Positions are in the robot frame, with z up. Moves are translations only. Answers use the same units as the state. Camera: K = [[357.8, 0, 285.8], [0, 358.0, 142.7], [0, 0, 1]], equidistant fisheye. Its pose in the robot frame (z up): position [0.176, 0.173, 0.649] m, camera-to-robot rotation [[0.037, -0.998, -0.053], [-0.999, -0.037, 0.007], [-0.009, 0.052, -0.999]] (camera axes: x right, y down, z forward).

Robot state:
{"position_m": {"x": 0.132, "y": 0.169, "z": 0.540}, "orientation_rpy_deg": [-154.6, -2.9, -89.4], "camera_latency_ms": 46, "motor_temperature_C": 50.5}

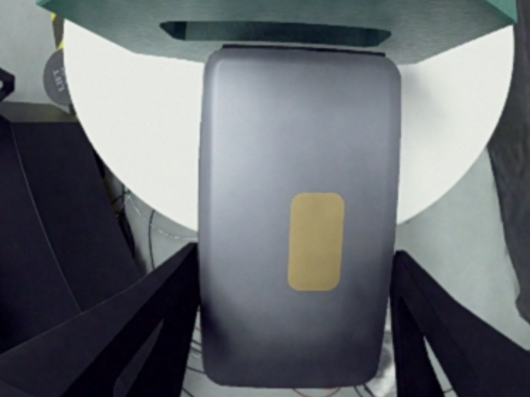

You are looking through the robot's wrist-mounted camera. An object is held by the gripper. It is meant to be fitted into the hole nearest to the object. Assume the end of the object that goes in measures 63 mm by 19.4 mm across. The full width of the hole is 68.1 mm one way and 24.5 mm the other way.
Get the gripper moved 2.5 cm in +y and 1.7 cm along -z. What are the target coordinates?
{"x": 0.132, "y": 0.194, "z": 0.523}
